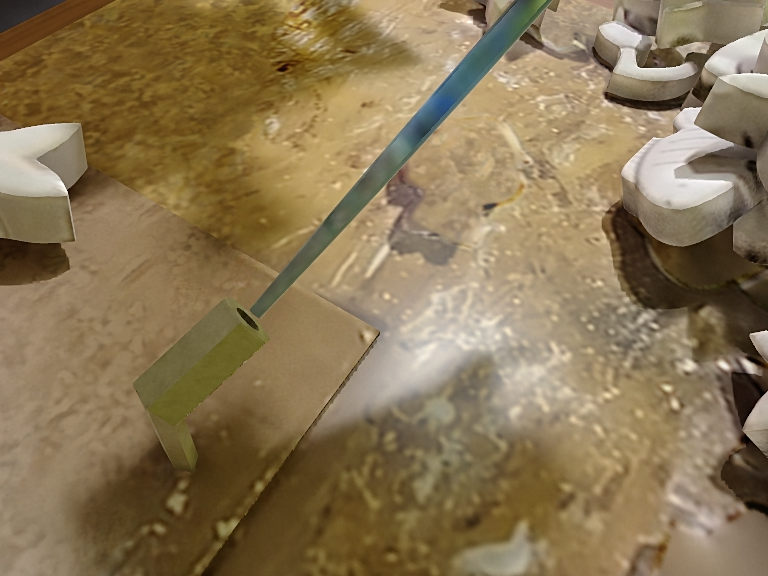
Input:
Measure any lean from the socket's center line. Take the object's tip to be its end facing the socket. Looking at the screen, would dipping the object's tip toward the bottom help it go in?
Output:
No
